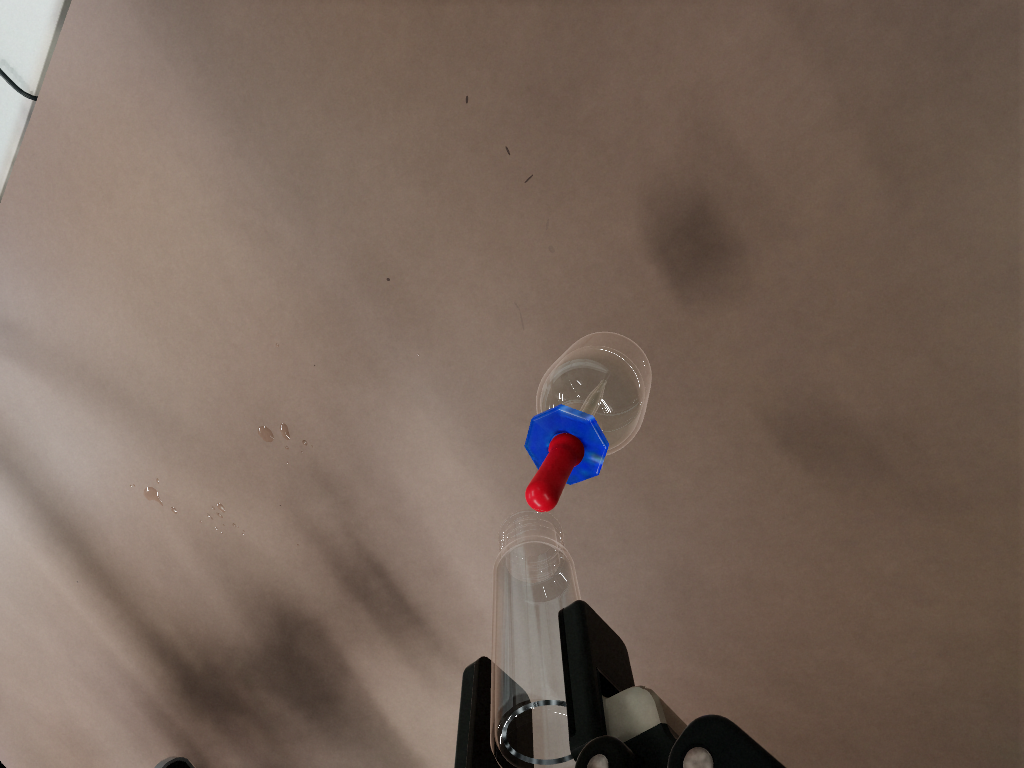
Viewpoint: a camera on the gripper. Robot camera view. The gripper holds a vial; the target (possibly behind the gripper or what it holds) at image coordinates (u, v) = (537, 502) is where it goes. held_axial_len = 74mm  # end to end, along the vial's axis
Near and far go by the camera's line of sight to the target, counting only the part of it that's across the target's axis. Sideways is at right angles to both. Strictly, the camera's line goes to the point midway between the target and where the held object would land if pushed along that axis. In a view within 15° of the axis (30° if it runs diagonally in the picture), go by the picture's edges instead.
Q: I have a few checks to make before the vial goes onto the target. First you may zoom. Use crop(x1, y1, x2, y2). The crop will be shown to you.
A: crop(440, 480, 570, 610)
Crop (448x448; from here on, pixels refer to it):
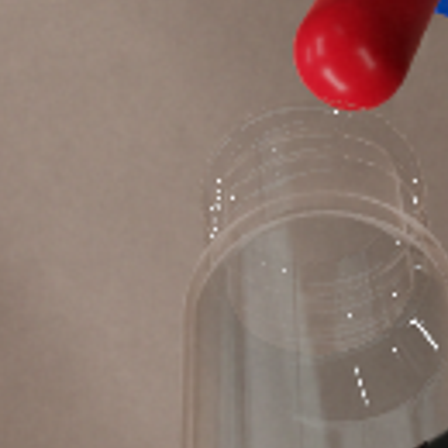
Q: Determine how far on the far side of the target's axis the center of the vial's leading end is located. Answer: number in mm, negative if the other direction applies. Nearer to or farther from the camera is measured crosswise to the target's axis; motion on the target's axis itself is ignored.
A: 8.3
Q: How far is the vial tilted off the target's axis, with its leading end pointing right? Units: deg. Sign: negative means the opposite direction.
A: -20
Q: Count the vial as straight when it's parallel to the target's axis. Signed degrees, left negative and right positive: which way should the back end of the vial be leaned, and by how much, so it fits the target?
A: -20°
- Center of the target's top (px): [337, 79]
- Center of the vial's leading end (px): [311, 187]
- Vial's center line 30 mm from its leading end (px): [331, 407]
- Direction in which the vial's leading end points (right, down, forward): [-0.02, -0.37, 0.93]
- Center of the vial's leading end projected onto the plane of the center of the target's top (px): [332, 147]
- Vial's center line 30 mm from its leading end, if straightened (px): [206, 391]
